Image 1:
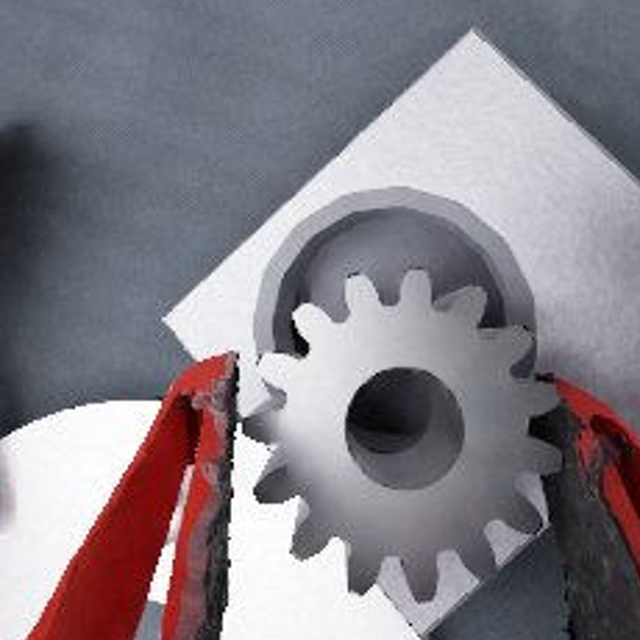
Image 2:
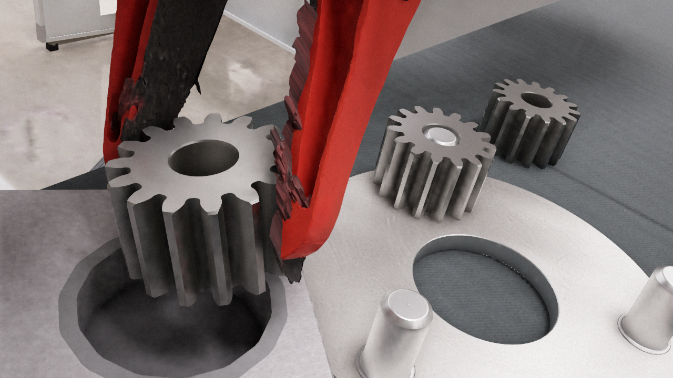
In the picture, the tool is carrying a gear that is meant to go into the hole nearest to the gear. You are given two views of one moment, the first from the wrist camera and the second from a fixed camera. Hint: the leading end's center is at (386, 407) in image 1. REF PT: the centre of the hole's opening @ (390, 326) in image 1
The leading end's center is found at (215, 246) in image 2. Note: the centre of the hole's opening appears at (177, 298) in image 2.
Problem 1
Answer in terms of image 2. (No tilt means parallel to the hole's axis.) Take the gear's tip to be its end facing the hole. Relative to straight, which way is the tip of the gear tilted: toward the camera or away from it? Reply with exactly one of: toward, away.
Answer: toward
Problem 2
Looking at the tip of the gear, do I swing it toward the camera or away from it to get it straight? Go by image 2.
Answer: Away
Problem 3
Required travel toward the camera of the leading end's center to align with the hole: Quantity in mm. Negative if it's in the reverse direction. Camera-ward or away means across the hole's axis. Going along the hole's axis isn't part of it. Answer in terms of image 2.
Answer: +11.0
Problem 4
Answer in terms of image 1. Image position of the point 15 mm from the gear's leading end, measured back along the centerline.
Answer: (396, 418)
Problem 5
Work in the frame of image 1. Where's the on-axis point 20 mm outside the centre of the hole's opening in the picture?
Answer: (380, 330)
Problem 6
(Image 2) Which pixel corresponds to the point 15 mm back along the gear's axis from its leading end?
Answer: (208, 196)
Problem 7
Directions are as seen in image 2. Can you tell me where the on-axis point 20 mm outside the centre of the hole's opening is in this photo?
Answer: (181, 235)
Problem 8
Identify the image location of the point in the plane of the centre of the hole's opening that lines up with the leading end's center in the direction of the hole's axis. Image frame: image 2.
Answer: (212, 267)
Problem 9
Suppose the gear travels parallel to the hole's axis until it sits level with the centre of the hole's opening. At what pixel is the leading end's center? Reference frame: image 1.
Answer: (390, 401)
